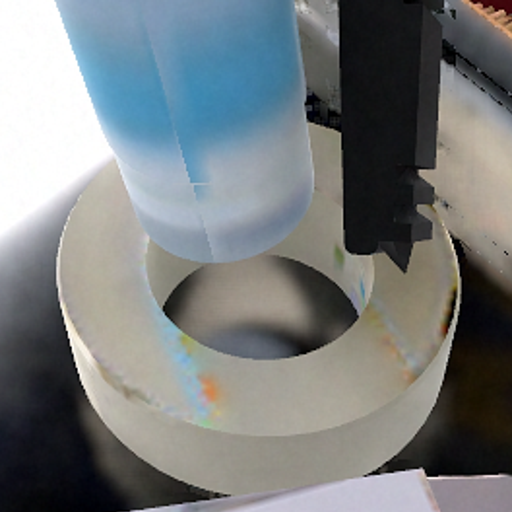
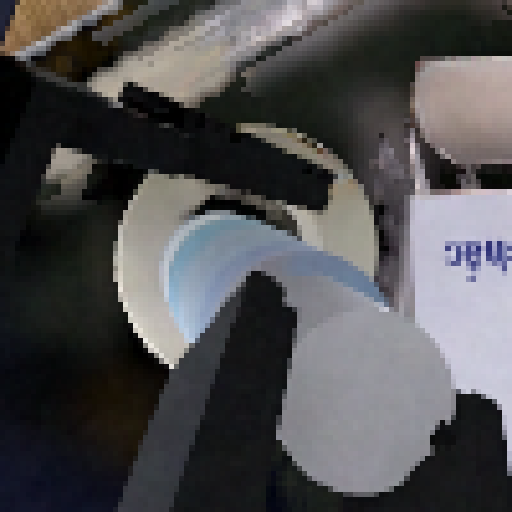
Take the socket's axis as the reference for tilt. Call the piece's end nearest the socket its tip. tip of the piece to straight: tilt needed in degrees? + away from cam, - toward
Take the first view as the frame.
-2.4°
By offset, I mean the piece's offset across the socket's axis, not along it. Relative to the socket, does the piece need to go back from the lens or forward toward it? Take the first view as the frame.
Forward toward the lens, 5.8 mm.
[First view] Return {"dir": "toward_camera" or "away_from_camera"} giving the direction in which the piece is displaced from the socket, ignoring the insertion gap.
{"dir": "away_from_camera"}
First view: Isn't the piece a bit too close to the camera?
No
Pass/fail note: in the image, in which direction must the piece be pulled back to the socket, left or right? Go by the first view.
Right
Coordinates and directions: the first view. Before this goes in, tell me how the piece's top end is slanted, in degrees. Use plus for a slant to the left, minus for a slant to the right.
+6.6°
